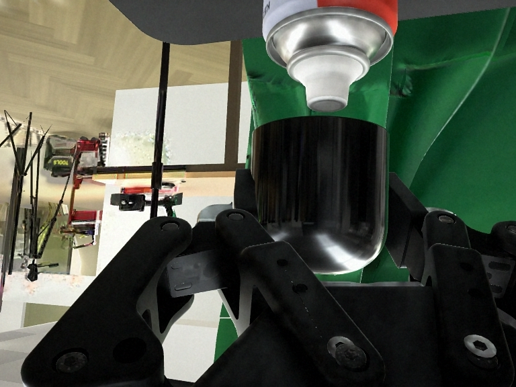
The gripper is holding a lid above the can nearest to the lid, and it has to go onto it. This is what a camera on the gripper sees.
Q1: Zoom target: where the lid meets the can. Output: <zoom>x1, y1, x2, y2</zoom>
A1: <zoom>190, 60, 410, 280</zoom>
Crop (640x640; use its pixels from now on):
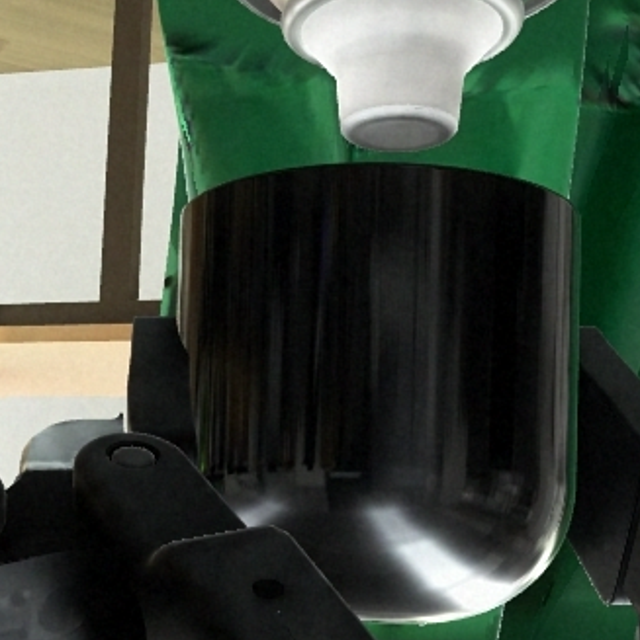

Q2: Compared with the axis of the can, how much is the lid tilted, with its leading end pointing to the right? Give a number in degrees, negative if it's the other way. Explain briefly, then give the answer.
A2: Leading end at (375, 226)
50 mm back along its center line: (366, 597)
If it were straight, that would be at (369, 597)
The difference has a component of 3.1 px to the left
At about 7.76 px/mm, that's 3.1 / 7.76 = 0.4 mm
Its rear end leans asin(0.4 / 50) = 0° that way
Answer: 0

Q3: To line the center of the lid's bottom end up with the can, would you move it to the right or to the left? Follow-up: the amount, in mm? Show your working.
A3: Leading end at (375, 226), can at (398, 134)
Gap along the axis ≈ 11.6 mm
Pushed straight on, it lands at (377, 145)
Its miss has a component of 21.1 px to the left
Scale that way ≈ 7.45 px/mm
Offset = 21.1 / 7.45 = 2.8 mm
Answer: Right, 2.8 mm

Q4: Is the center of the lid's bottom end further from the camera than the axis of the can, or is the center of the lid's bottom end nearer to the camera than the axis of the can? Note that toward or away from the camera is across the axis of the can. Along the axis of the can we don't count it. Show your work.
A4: Leading end at (375, 226), can at (398, 134)
Gap along the axis ≈ 11.6 mm
Pushed straight on, it lands at (377, 145)
Its miss has a component of 9.7 px further from the camera
Scale that way ≈ 2.57 px/mm
Offset = 9.7 / 2.57 = 3.8 mm
Answer: Further

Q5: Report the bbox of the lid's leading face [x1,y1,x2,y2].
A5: [180, 161, 580, 273]

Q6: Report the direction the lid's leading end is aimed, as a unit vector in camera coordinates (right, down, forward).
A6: [0.05, -0.99, 0.15]

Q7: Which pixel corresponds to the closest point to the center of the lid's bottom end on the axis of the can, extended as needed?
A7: (397, 218)

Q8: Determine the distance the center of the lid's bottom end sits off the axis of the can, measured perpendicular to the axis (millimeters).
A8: 4.7 mm
